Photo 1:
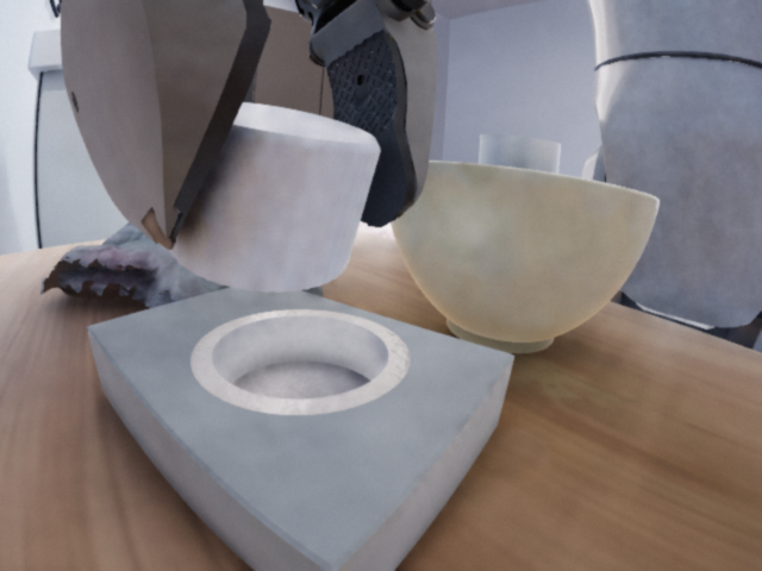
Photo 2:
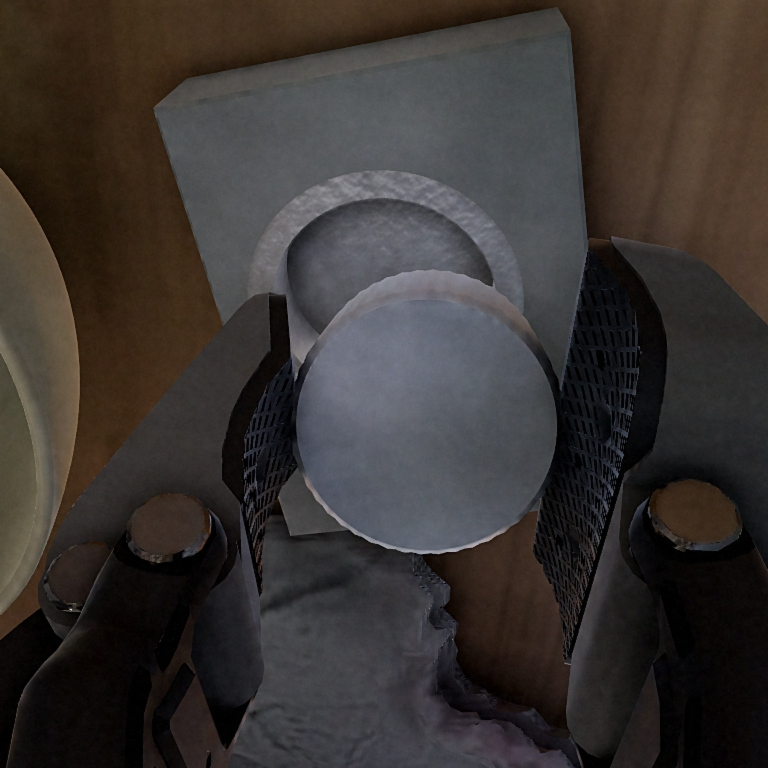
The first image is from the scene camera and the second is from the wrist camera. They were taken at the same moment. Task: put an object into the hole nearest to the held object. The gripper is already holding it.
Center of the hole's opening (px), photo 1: (300, 348)
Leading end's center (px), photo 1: (258, 238)
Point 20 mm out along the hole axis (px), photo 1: (299, 263)
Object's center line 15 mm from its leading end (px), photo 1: (271, 165)
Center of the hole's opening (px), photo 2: (384, 305)
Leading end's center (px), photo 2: (429, 386)
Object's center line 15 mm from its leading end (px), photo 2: (426, 411)
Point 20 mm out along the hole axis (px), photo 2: (375, 360)
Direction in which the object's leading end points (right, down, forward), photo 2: [0.07, -0.23, 0.97]
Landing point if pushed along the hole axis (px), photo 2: (433, 311)
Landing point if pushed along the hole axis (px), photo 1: (263, 357)

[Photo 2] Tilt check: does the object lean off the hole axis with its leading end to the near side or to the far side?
Far side

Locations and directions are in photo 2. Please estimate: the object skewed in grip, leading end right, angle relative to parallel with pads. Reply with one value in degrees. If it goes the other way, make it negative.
1

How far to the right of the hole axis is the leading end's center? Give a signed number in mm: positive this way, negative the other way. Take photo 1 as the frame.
-8.3

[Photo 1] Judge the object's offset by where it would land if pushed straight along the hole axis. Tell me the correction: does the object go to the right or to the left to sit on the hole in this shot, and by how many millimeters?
To the right, 8.3 millimeters
